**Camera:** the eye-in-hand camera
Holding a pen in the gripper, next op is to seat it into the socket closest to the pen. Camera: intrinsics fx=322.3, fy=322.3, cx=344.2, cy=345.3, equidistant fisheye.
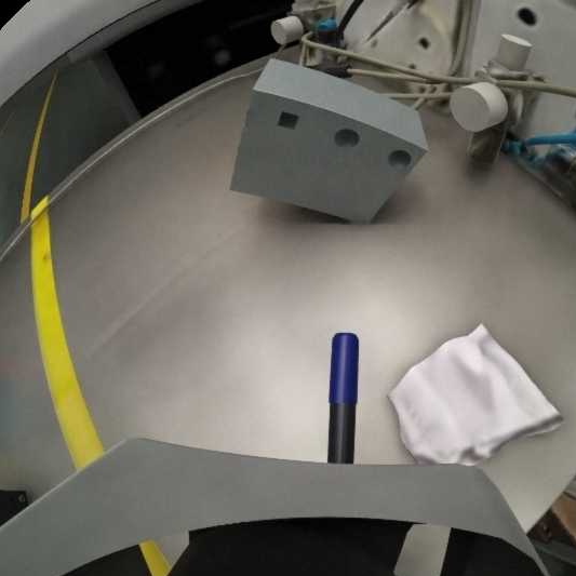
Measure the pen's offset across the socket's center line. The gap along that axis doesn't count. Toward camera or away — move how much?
6.8 mm toward the camera.
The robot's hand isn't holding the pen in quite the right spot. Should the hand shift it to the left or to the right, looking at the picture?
It should shift it to the left.
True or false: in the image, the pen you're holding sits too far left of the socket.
False
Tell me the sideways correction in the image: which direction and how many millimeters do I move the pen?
Left, 2.2 mm
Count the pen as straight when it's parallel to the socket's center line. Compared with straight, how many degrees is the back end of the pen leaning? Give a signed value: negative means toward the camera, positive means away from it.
+7°
